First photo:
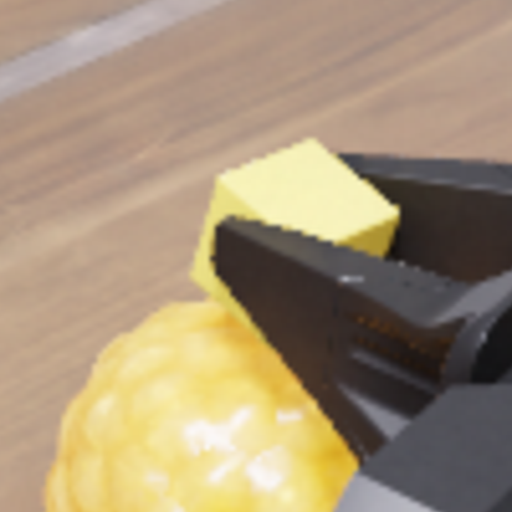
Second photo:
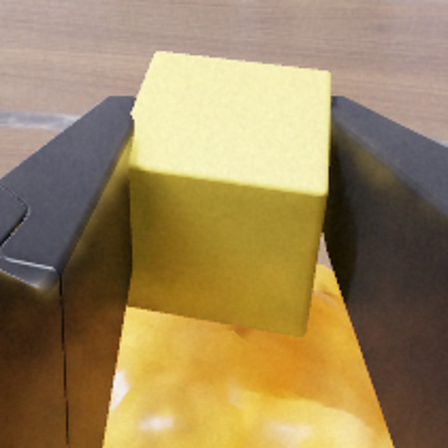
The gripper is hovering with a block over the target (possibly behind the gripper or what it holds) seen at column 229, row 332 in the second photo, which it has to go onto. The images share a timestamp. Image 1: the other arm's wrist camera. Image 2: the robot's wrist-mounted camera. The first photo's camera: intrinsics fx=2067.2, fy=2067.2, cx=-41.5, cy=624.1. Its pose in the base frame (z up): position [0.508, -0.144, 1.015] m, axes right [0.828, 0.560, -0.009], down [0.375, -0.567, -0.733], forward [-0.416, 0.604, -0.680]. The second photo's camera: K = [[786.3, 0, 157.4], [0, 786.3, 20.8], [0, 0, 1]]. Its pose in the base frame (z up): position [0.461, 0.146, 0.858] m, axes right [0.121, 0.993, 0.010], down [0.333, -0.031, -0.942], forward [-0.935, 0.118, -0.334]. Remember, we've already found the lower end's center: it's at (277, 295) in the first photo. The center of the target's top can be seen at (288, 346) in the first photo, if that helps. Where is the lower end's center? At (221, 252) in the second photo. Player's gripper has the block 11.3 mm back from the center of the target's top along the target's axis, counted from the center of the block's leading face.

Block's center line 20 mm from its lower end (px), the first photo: (303, 213)
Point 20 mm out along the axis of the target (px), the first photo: (299, 259)
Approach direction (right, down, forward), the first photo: [0.01, 0.73, 0.68]
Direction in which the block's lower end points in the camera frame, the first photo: [-0.13, 0.64, 0.76]
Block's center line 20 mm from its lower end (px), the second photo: (228, 140)
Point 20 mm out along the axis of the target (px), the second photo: (236, 211)
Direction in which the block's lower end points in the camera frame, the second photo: [-0.01, 0.86, 0.50]
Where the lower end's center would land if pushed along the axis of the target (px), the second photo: (218, 317)
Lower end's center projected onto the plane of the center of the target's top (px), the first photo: (271, 343)

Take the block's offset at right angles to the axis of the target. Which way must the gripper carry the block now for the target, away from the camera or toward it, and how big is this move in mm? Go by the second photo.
Toward the camera, 2.9 mm.

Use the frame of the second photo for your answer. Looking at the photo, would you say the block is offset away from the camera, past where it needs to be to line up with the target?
Yes

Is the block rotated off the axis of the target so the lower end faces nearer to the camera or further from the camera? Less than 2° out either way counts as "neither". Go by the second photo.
Further

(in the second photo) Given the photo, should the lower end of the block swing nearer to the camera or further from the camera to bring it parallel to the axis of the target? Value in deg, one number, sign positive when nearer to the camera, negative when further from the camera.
11

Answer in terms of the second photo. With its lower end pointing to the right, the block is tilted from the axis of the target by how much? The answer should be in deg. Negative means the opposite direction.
-1

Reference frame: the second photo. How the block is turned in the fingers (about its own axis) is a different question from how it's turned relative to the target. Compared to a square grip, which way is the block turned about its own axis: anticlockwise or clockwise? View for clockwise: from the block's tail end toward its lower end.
Clockwise
